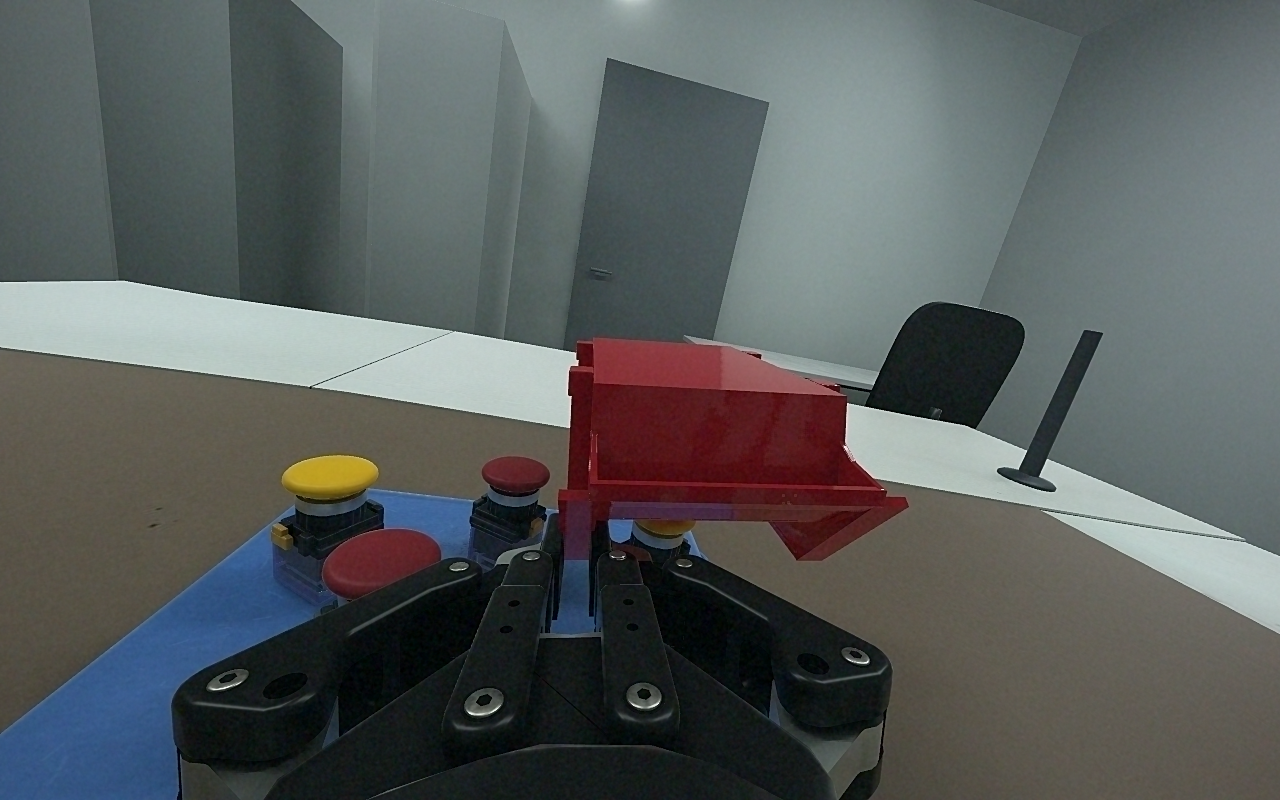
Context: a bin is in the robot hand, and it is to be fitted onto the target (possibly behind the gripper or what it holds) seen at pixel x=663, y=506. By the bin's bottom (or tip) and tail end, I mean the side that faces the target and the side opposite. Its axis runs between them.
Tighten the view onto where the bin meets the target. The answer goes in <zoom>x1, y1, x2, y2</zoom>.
<zoom>510, 310, 890, 690</zoom>
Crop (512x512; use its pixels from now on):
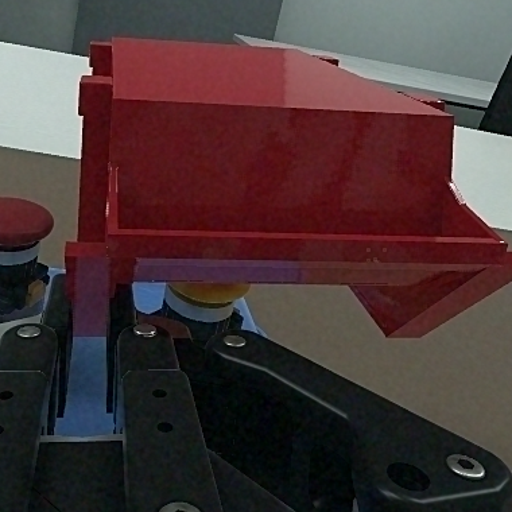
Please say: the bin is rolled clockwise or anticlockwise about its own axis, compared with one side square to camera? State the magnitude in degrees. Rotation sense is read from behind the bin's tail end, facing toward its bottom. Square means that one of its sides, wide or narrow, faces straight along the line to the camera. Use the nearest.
12° anticlockwise
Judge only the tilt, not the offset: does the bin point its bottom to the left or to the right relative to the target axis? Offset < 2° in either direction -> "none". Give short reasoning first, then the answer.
Bottom at [213, 237]
50 mm back along its center line: [224, 124]
If it were straight, that would be at [239, 126]
The difference has a component of 14.8 px to the left
At about 2.49 px/mm, that's 14.8 / 2.49 = 5.9 mm
Its tail end leans asin(5.9 / 50) = 7° that way, so its bottom points to the right
=> Right
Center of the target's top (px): [207, 264]
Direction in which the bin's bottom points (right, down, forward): [-0.08, 0.97, 0.24]
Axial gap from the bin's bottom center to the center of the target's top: 11.5 mm
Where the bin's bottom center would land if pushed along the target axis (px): [208, 261]
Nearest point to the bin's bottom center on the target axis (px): [212, 239]
